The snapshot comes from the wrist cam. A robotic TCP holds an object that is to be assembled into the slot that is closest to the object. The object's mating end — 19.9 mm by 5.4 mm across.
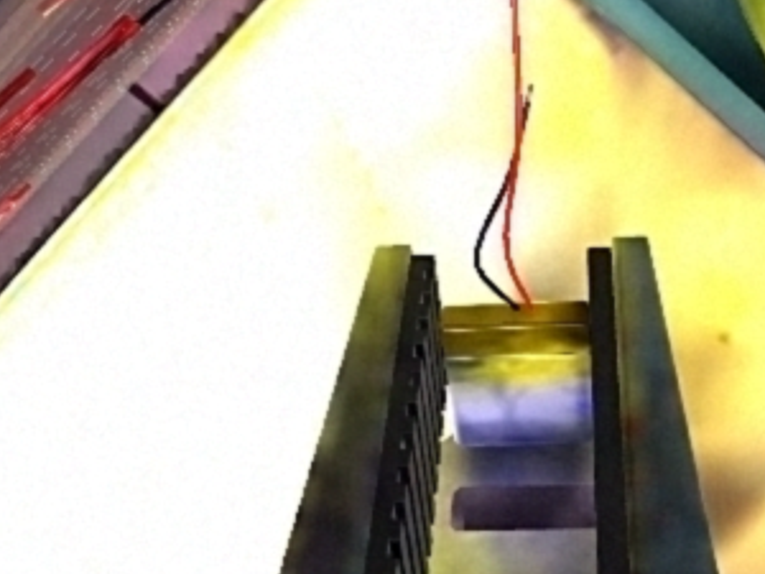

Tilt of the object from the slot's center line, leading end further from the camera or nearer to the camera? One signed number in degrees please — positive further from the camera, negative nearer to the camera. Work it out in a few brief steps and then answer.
If it were straight, the object would be seen about 46° from end-on
It's seen about 29° from end-on
Its rear end leans 46 - 29 = 17° nearer to the camera, so its leading end points further from the camera
Answer: 17
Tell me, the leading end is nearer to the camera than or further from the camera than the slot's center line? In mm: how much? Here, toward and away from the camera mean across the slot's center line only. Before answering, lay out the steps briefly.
Leading end at [526, 429], slot at [533, 507]
Gap along the axis ≈ 1.8 mm
Pushed straight in, it lands at [527, 438]
Its miss has a component of 68.7 px further from the camera
Scale that way ≈ 5.56 px/mm
Offset = 68.7 / 5.56 = 12.4 mm
Answer: further, 12.4 mm
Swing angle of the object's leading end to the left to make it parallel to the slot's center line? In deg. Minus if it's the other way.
1
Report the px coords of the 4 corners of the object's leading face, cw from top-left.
[456, 414], [596, 409], [597, 445], [455, 449]
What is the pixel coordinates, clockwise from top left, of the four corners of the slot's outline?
[453, 487], [615, 484], [616, 528], [448, 531]
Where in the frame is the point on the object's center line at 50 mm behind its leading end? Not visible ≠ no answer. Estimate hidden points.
[504, 208]
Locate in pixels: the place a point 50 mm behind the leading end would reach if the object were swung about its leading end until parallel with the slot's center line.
[509, 124]
